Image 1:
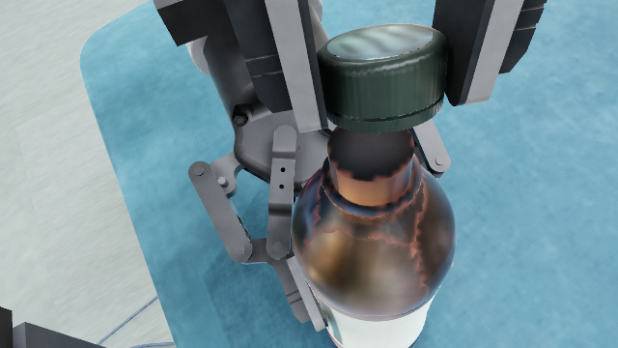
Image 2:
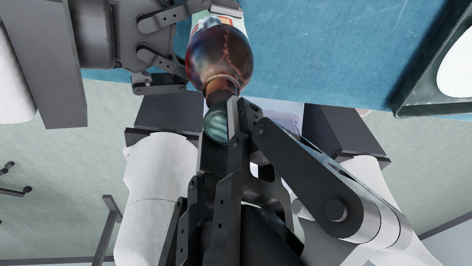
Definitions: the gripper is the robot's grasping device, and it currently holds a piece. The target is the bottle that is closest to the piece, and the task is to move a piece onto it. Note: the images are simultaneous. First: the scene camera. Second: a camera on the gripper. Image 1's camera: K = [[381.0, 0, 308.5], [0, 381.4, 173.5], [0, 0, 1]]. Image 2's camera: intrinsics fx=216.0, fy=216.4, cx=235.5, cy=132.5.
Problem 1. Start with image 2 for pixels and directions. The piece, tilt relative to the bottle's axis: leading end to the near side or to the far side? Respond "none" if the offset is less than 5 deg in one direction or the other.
Far side
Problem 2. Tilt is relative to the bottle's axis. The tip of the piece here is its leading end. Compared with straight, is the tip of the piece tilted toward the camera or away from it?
The tip is tilted 13° away from the camera.
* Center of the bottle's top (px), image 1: (370, 145)
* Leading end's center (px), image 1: (382, 104)
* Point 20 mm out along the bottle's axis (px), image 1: (369, 95)
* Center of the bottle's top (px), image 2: (221, 101)
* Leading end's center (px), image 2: (227, 117)
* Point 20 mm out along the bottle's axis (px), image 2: (222, 118)
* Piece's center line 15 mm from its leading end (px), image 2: (222, 128)
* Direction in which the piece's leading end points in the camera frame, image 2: [0.21, -0.55, 0.81]
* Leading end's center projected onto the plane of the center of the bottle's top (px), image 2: (226, 101)
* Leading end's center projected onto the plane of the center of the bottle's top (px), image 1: (381, 151)
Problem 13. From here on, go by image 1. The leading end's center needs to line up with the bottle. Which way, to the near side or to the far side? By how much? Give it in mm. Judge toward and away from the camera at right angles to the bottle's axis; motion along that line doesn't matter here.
Far side, 2.3 mm
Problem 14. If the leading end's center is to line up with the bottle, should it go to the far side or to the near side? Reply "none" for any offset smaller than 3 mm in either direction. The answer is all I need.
none
